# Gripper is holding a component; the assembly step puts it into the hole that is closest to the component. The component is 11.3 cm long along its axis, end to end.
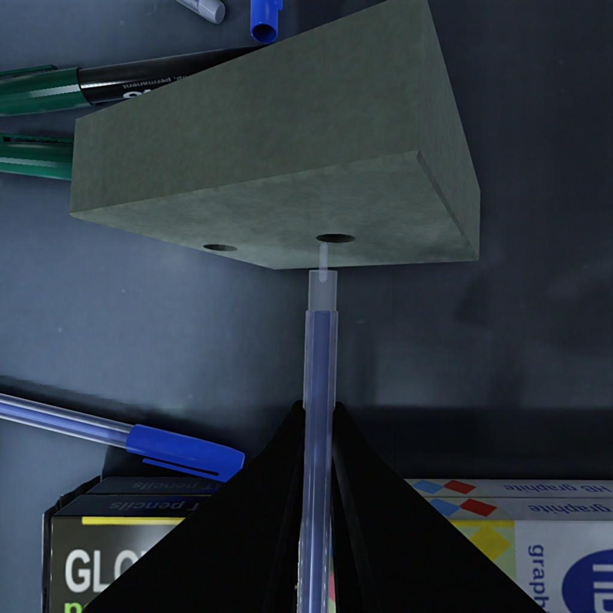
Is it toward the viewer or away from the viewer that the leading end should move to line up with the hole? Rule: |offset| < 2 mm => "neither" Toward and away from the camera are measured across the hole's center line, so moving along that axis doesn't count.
Toward
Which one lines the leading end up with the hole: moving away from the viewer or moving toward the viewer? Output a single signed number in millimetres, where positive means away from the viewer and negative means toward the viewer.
-4
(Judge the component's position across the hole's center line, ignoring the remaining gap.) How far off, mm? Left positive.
3 mm
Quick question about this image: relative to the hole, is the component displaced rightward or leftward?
It's displaced leftward.
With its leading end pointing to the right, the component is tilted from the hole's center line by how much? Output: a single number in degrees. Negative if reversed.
0
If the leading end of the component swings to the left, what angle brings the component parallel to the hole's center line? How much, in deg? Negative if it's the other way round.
0
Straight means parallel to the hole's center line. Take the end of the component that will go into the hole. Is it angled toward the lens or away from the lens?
Toward the lens
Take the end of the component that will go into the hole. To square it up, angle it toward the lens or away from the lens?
Away from the lens
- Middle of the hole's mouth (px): (335, 238)
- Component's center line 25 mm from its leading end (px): (321, 335)
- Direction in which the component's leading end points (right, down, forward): [0.03, -1.00, -0.01]
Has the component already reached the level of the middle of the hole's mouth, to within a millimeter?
Yes
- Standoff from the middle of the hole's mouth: 0 mm
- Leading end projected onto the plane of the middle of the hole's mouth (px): (324, 241)
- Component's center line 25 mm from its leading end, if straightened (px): (320, 335)
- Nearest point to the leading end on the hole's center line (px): (335, 239)
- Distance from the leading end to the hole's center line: 5 mm
